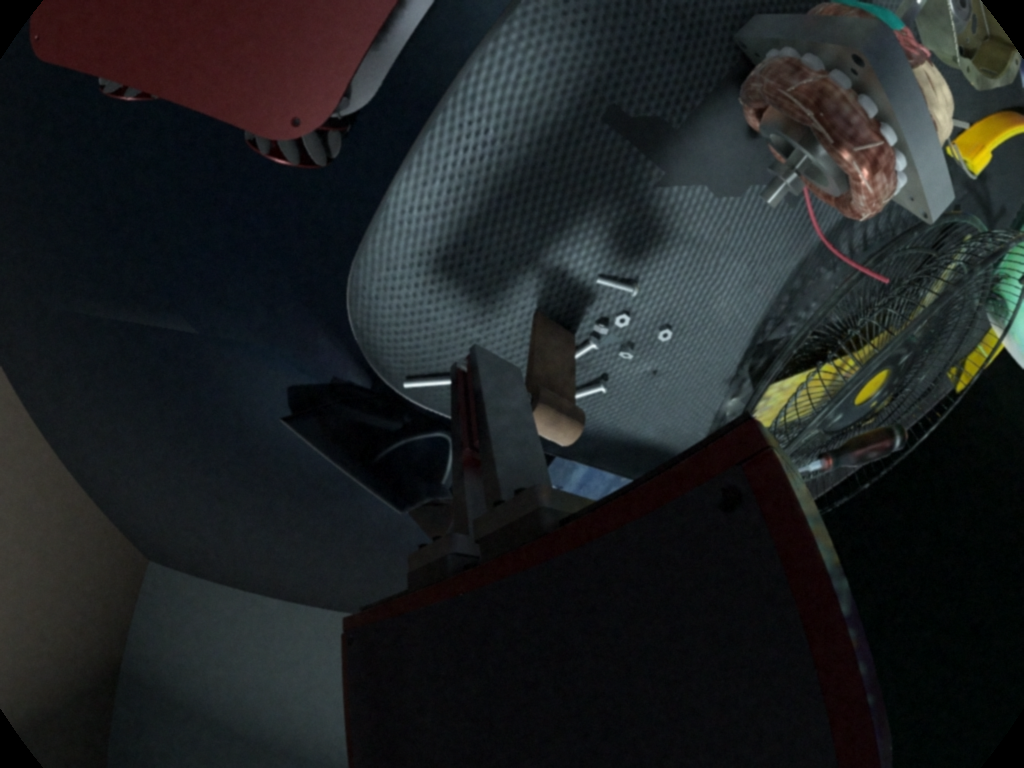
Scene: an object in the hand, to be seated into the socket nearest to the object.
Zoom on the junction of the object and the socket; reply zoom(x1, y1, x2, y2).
zoom(470, 350, 570, 450)
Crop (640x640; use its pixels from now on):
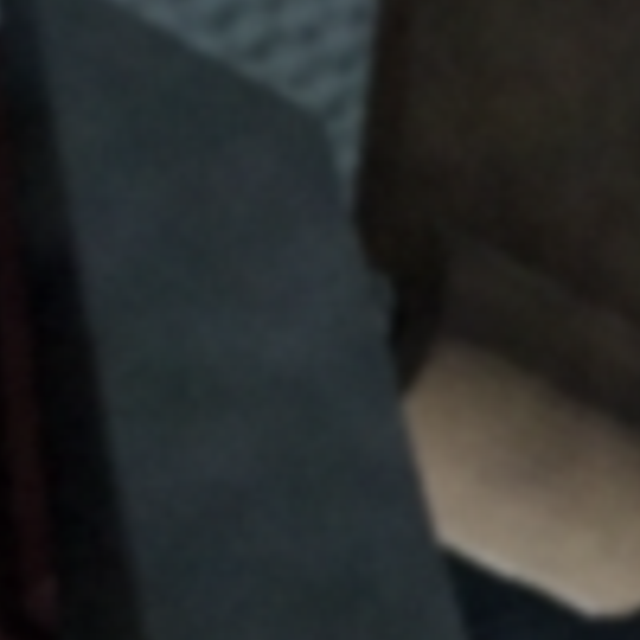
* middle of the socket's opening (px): (354, 340)
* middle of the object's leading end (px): (365, 334)
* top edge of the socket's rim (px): (390, 270)
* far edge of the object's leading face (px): (335, 319)
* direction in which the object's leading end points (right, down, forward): [0.73, 0.45, 0.51]
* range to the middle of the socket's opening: 17.6 cm
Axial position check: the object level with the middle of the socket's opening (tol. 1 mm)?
yes
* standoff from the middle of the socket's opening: 0.6 mm
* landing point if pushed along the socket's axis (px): (372, 338)
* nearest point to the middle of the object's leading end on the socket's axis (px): (347, 337)
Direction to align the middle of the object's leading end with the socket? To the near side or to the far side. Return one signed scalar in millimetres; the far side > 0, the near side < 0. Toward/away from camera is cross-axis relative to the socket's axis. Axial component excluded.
1.9
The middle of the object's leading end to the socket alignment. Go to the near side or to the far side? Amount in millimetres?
1.9 mm to the far side
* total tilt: 5 deg
